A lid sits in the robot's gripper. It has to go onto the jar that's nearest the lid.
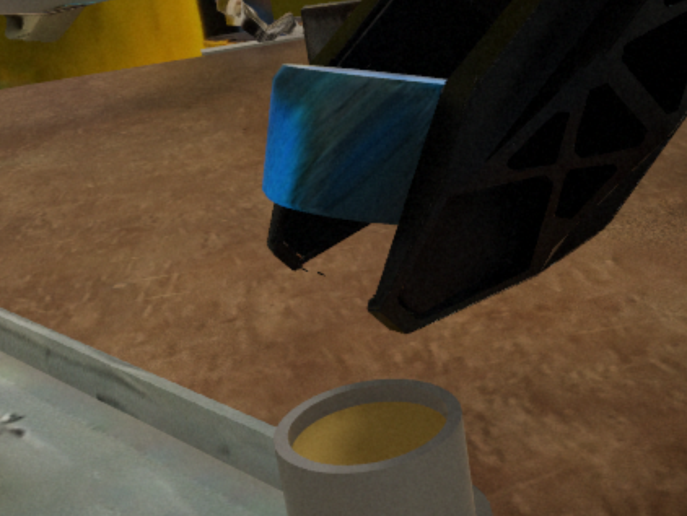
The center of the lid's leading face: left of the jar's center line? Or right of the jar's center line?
right
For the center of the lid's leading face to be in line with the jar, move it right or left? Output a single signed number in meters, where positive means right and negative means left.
-0.006
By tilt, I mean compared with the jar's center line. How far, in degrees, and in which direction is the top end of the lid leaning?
14° to the right
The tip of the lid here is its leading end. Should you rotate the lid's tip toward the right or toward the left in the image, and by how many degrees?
Toward the right, 14°
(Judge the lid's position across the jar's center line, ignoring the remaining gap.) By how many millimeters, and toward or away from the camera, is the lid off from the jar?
9 mm away from the camera.
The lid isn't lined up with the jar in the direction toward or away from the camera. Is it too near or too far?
Too far
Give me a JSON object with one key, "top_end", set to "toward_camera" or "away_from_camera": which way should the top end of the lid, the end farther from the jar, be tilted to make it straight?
{"top_end": "toward_camera"}
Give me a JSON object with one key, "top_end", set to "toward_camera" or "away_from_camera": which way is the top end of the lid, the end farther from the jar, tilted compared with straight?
{"top_end": "away_from_camera"}
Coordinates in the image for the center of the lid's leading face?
x=378, y=205
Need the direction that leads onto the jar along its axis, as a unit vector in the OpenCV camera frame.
[0.13, 0.96, 0.26]
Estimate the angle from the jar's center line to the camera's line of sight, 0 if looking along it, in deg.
63
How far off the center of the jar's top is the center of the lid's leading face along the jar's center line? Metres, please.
0.029 m
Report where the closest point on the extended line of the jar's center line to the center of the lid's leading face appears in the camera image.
x=337, y=230
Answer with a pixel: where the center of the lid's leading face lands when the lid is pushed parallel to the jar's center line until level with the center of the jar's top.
x=405, y=388
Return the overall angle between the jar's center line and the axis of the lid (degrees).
16
